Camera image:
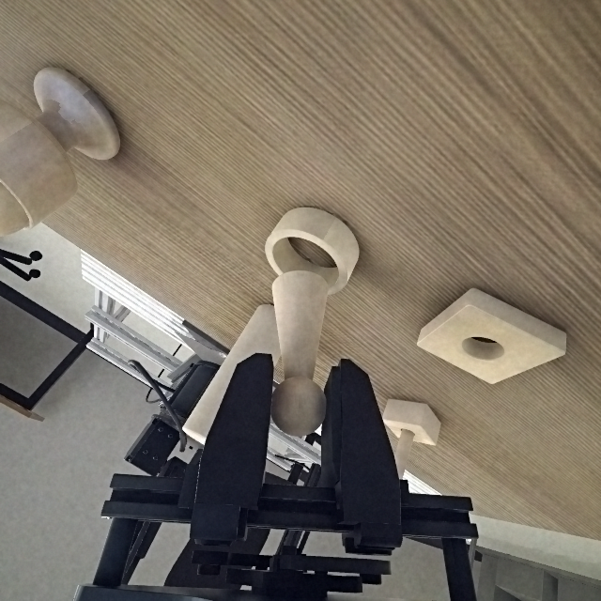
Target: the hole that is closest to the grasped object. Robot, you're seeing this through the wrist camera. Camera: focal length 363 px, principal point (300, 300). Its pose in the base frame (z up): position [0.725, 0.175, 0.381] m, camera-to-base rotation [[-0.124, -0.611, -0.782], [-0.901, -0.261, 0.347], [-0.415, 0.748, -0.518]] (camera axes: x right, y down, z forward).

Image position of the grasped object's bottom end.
(300, 288)
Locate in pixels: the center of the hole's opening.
(304, 265)
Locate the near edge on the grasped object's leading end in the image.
(308, 270)
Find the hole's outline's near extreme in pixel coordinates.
(316, 244)
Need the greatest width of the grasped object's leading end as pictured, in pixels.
56
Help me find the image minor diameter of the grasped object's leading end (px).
35
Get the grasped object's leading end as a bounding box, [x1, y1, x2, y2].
[272, 269, 328, 304]
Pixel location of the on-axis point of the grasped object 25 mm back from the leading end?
(299, 338)
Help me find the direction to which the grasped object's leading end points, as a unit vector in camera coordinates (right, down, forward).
[0.01, -0.80, 0.60]
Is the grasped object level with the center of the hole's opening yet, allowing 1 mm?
No
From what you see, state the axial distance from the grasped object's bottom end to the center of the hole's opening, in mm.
13.0
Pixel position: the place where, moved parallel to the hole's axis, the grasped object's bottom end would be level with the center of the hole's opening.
(312, 267)
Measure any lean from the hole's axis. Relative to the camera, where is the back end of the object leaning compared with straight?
Toward the camera
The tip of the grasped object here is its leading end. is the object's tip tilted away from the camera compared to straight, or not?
yes
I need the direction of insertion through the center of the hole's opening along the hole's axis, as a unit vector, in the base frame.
[0.00, 0.00, -1.00]
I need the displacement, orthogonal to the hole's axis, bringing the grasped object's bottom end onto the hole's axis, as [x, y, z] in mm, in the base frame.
[0.0, 3.7, 0.0]
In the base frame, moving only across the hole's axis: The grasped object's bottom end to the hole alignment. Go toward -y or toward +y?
+y
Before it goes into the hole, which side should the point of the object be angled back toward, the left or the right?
It should be angled back toward the right.
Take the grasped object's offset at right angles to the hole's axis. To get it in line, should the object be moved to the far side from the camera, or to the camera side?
To the far side from the camera, 1.6 mm.
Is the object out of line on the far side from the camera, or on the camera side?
On the camera side, 1.6 mm.
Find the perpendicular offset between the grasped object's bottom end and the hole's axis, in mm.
3.7
